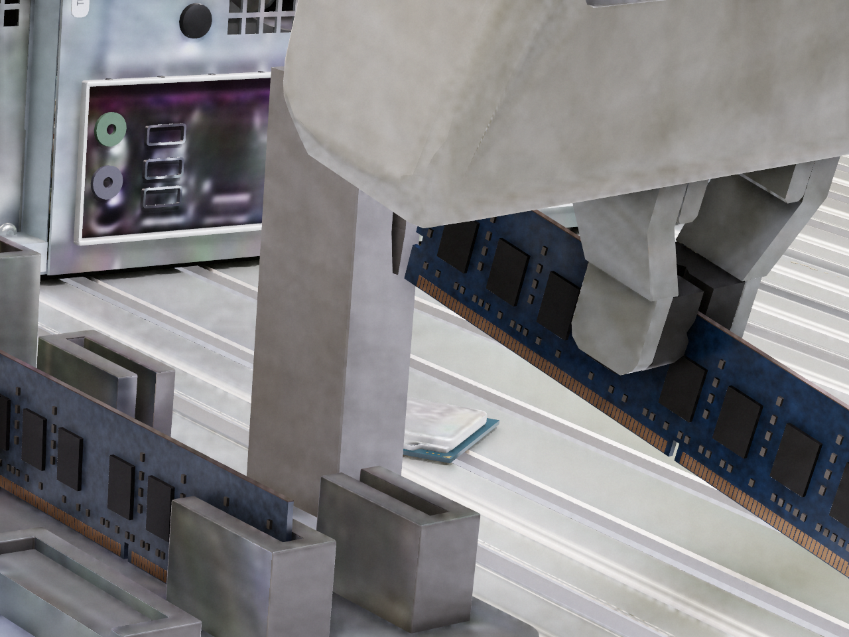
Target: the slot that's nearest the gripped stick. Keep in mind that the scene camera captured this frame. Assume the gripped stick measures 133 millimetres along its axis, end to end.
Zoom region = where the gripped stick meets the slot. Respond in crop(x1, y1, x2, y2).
crop(290, 0, 810, 520)
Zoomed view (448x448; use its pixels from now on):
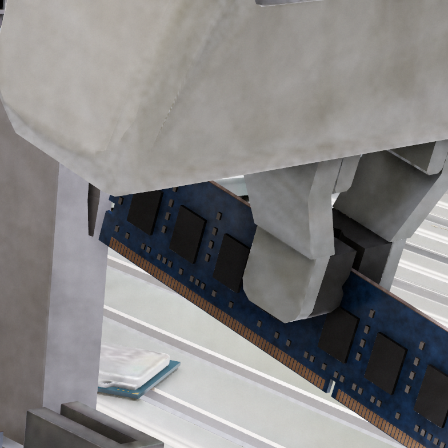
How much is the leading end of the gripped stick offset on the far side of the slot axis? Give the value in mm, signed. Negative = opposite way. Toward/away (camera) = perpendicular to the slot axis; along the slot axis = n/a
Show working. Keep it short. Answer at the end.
Leading end at (114, 184), slot at (95, 177)
Gap along the axis ≈ 12.1 mm
Pushed straight in, it lands at (83, 173)
Its miss has a component of 12.0 px nearer to the camera
Scale that way ≈ 3.07 px/mm
Offset = 12.0 / 3.07 = 3.9 mm
Final answer: -3.9
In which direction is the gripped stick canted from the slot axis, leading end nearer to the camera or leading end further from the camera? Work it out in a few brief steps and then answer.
Leading end at (114, 184)
50 mm back along its center line: (258, 278)
If it were straight, that would be at (250, 234)
The difference has a component of 28.2 px further from the camera
At about 3.09 px/mm, that's 28.2 / 3.09 = 9.1 mm
Its tail end leans asin(9.1 / 50) = 10° that way, so its leading end points nearer to the camera
Final answer: nearer
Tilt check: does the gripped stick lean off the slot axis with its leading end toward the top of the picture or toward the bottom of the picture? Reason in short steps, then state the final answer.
Leading end at (114, 184)
50 mm back along its center line: (258, 278)
If it were straight, that would be at (250, 234)
The difference has a component of 39.3 px toward the bottom of the picture
At about 4.35 px/mm, that's 39.3 / 4.35 = 9.0 mm
Its tail end leans asin(9.0 / 50) = 10° that way, so its leading end points toward the top of the picture
Final answer: up
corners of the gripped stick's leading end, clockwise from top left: (126, 129), (130, 128), (102, 239), (98, 239)
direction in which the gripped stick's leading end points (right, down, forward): [-0.67, -0.45, 0.59]
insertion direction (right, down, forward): [-0.62, -0.25, 0.74]
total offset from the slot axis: 3.9 mm
